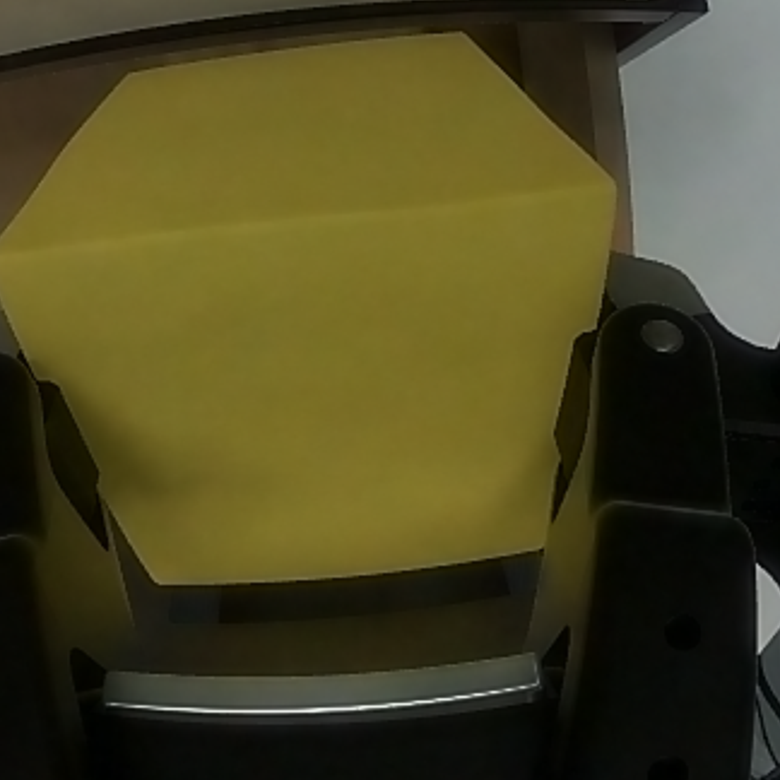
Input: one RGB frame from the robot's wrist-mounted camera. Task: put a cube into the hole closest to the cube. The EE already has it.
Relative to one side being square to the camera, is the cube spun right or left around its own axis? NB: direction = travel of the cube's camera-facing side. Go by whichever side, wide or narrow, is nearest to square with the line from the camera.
left
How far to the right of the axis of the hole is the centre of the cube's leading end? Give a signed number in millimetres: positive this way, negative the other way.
-0.5
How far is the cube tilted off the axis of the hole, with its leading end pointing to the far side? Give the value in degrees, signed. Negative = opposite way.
7
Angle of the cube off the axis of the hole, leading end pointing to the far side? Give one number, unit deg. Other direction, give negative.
7
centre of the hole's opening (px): (347, 478)
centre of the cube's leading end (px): (338, 432)
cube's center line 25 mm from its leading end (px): (322, 324)
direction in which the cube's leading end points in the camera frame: [0.11, 0.84, 0.53]
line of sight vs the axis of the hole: 45°
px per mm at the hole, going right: 5.3
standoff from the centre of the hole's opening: 12.0 mm
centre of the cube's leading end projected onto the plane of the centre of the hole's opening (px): (344, 478)
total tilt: 7°
